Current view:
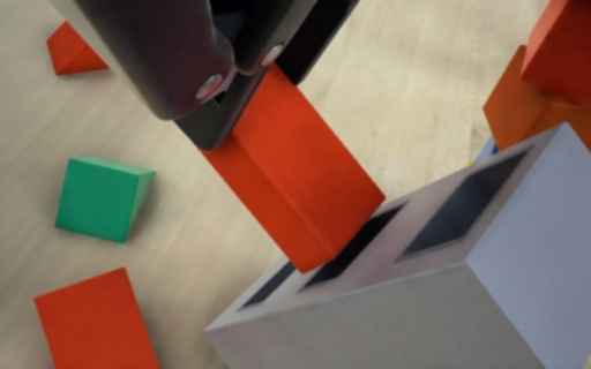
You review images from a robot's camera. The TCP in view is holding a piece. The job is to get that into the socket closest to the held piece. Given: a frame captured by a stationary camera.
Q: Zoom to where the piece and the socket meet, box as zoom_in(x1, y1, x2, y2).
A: zoom_in(200, 20, 510, 330)
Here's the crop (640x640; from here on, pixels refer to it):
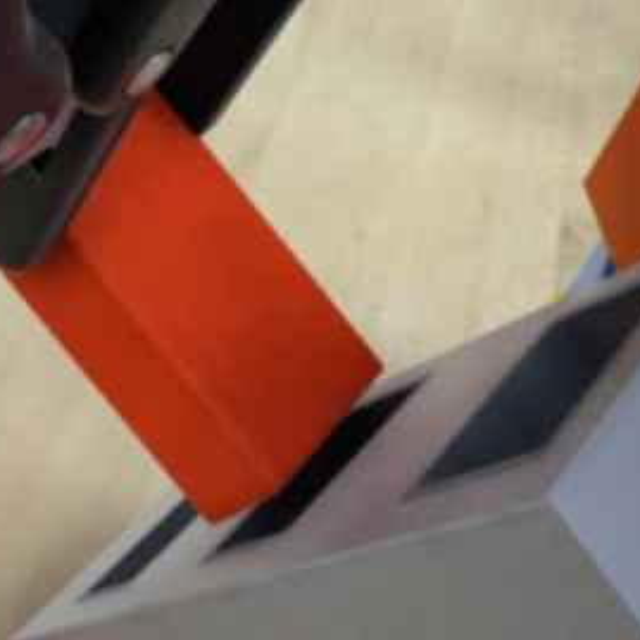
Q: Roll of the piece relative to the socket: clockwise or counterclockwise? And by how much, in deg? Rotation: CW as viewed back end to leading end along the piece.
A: Counterclockwise, 8 degrees
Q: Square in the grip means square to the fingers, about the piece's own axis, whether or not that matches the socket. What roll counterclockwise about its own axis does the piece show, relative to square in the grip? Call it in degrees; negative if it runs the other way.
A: +9
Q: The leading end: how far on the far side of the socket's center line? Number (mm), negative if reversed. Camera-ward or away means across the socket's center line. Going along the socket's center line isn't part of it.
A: 0.0
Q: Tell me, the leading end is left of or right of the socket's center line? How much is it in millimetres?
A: Left, 0.2 mm
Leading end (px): (302, 445)
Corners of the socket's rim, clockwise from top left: (346, 414), (424, 380), (285, 530), (210, 554)
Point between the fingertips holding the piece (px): (59, 141)
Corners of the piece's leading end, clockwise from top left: (319, 406), (389, 366), (280, 494), (209, 530)
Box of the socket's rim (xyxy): [210, 380, 424, 554]
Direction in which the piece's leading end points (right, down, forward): [0.63, 0.77, 0.04]
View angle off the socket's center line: 78 degrees
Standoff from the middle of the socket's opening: 3.4 mm
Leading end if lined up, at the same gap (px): (303, 445)
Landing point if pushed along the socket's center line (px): (318, 466)
